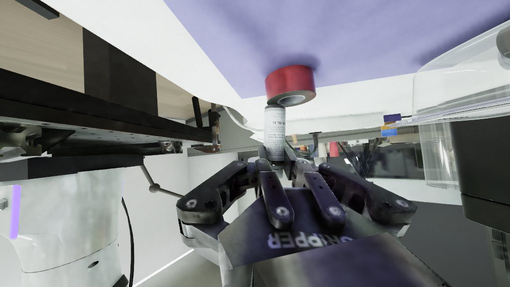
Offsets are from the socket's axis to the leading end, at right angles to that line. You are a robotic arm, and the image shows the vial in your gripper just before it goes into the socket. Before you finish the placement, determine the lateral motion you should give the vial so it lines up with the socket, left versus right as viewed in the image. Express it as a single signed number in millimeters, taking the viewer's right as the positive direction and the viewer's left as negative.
+17.7 mm
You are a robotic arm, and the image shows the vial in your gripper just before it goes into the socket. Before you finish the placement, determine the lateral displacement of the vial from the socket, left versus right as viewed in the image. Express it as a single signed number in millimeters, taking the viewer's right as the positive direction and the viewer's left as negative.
-17.7 mm
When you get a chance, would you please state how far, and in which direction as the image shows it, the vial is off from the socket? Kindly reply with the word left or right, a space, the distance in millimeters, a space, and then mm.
left 17.7 mm
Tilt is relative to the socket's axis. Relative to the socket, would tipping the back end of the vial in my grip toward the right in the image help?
Yes
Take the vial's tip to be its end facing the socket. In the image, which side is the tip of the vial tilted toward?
Right
